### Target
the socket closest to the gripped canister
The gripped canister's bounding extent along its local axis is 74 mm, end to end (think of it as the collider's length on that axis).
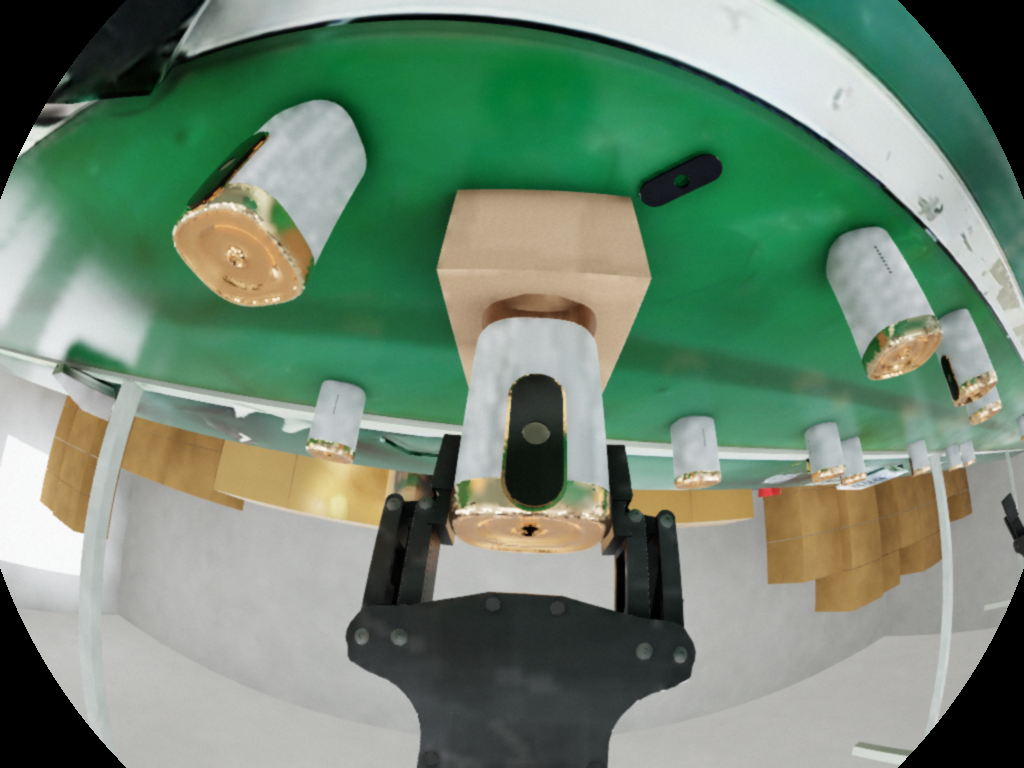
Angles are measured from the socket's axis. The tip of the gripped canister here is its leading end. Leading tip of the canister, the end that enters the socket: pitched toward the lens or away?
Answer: Away
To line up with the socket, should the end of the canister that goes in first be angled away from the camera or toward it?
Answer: toward
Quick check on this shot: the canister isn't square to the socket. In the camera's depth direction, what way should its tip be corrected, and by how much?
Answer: Toward the camera, 11°
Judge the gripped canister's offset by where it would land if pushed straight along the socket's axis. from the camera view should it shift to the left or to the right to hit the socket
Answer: to the right
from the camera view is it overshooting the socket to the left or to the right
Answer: to the left
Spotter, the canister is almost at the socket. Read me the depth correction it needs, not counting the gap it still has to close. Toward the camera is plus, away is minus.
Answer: -7.4 mm
